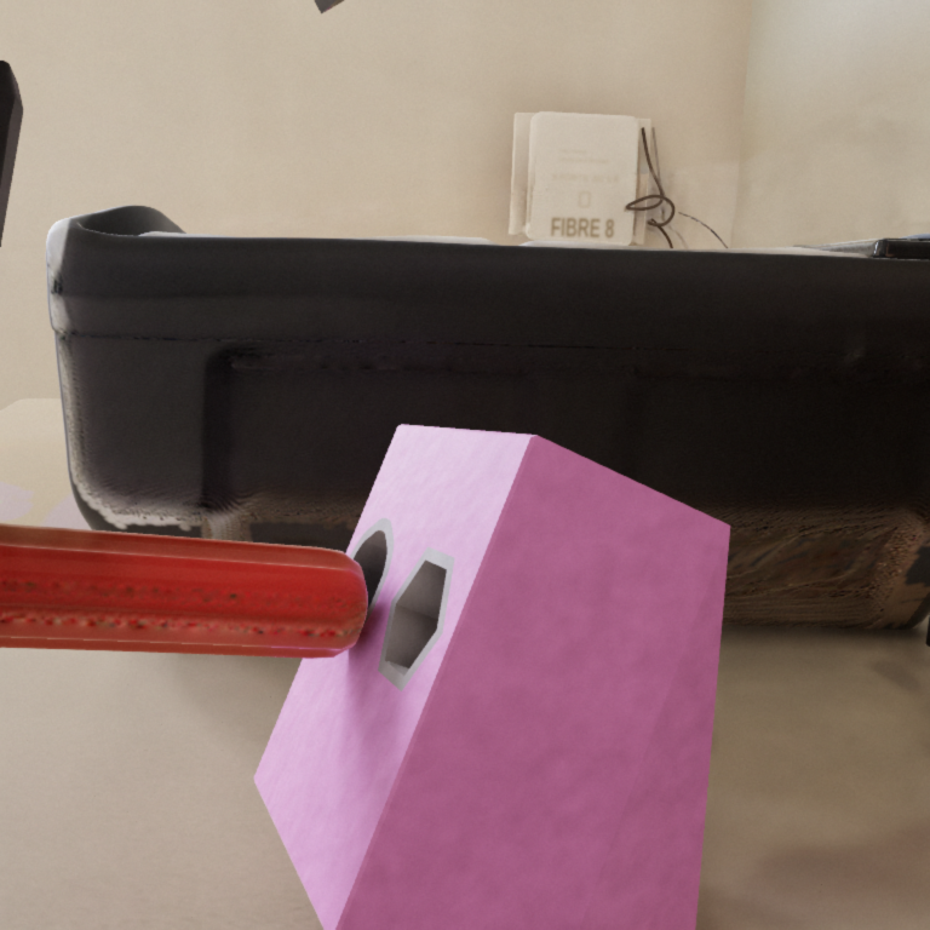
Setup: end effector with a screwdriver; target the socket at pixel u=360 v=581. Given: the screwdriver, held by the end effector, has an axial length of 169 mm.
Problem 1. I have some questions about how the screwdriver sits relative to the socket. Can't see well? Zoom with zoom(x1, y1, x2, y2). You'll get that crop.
zoom(0, 310, 540, 850)
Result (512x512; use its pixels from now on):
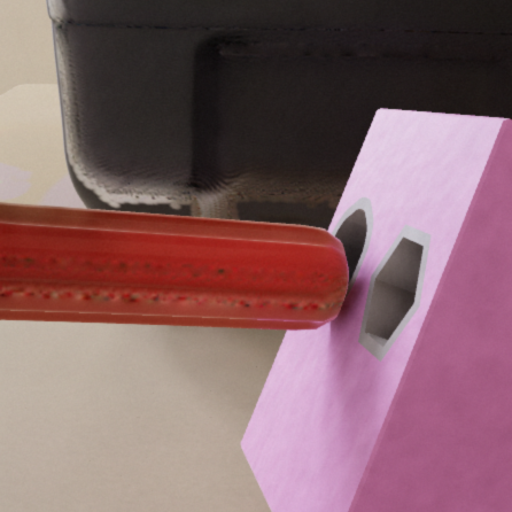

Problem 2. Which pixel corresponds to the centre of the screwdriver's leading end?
(344, 280)

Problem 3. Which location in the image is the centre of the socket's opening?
(342, 257)

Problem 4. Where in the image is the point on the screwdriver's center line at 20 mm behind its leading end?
(229, 274)

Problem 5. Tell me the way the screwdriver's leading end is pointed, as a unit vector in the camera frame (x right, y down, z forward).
[0.92, 0.10, 0.37]

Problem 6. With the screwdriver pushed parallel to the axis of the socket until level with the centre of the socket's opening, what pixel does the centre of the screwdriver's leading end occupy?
(351, 282)

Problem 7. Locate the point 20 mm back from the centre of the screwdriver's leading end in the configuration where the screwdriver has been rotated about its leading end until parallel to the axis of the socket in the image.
(238, 241)

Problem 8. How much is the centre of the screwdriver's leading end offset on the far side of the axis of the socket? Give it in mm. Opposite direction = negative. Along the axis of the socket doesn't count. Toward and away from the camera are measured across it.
-10.2

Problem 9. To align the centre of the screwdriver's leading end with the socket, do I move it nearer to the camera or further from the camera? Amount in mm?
Further, 10.2 mm

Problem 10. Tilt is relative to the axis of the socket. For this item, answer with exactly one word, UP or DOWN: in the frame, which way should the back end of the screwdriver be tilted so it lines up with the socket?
UP

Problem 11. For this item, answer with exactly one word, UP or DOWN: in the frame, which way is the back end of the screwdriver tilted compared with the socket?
DOWN

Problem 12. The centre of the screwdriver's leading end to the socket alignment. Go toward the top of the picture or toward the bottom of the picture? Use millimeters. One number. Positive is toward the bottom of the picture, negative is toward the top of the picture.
-3.7

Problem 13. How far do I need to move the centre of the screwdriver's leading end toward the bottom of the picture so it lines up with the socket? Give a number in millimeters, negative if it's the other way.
-3.7

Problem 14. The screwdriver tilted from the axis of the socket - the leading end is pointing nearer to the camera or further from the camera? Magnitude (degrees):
Nearer, 1.2°

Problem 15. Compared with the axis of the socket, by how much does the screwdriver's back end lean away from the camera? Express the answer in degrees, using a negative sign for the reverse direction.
1.2

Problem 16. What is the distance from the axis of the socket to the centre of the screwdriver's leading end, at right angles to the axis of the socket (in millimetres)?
10.8 mm
